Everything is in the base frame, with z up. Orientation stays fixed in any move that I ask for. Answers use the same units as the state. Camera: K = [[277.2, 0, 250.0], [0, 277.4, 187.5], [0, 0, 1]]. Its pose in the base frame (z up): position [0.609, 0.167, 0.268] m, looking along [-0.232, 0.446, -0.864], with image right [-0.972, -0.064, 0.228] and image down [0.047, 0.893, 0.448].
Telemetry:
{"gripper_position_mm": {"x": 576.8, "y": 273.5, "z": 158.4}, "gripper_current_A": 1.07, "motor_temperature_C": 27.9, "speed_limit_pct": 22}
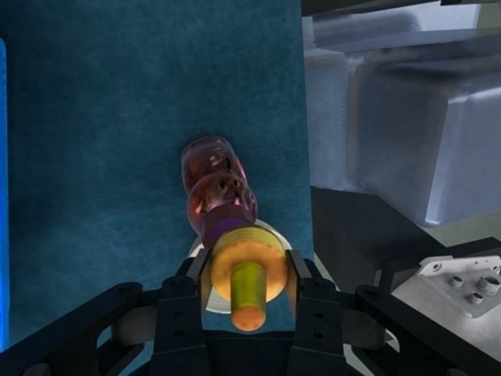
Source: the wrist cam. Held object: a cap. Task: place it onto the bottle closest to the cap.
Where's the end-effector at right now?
{"x": 576.8, "y": 273.5, "z": 158.4}

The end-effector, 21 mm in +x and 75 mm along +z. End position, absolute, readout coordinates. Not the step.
{"x": 597.8, "y": 273.5, "z": 233.4}

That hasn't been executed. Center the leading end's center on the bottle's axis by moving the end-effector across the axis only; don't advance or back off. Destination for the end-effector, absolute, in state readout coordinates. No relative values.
{"x": 584.7, "y": 274.1, "z": 158.4}
